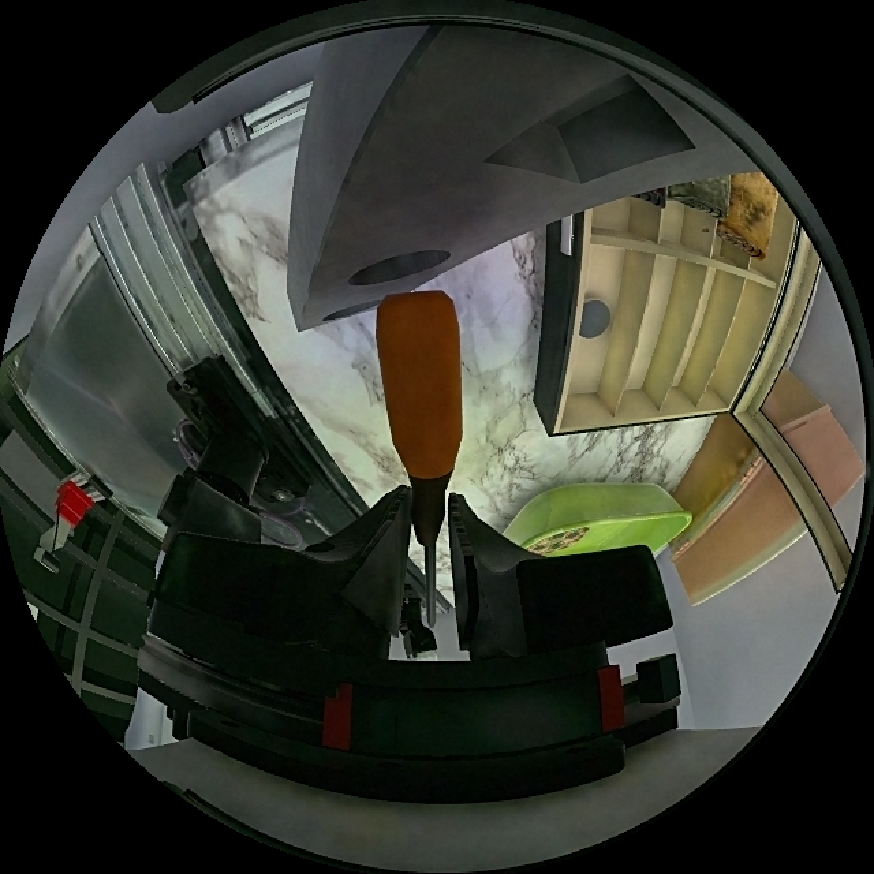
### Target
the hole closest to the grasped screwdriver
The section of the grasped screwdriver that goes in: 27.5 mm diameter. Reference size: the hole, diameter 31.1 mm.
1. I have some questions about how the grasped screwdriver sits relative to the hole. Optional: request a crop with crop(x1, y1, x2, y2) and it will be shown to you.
crop(210, 220, 600, 610)
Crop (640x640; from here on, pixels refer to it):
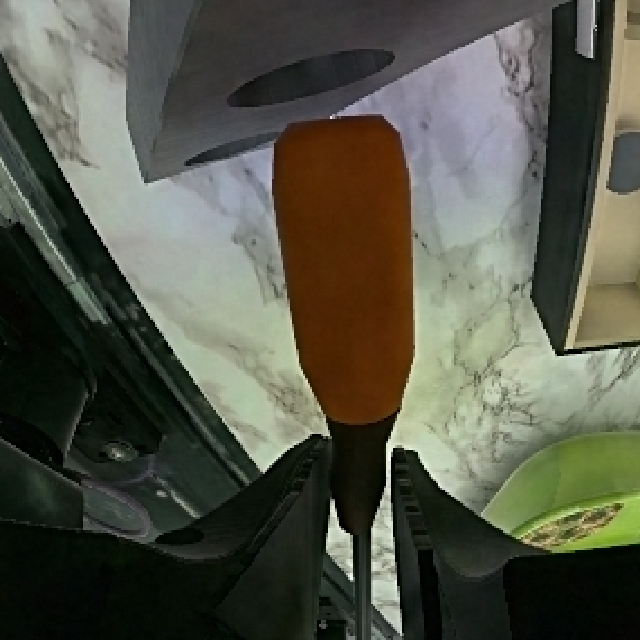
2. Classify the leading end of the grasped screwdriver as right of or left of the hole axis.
Right
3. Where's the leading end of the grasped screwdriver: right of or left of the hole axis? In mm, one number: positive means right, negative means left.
2.8
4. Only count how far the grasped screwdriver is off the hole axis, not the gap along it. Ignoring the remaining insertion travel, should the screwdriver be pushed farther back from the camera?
No.
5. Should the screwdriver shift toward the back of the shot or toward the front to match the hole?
Toward the front
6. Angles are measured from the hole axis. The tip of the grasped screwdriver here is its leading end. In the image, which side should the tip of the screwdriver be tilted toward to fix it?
Left
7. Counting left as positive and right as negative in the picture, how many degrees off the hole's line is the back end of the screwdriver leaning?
12.4°
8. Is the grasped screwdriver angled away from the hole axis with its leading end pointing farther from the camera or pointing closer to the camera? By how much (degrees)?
Closer, 7.8 deg
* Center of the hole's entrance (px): (310, 80)
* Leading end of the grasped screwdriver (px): (336, 116)
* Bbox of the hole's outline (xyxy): [225, 49, 394, 108]
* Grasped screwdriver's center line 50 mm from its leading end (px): (349, 344)
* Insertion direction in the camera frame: [-0.26, -0.90, -0.34]
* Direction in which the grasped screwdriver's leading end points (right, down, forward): [-0.04, -0.89, -0.46]
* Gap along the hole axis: 6.8 mm
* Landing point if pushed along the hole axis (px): (327, 84)
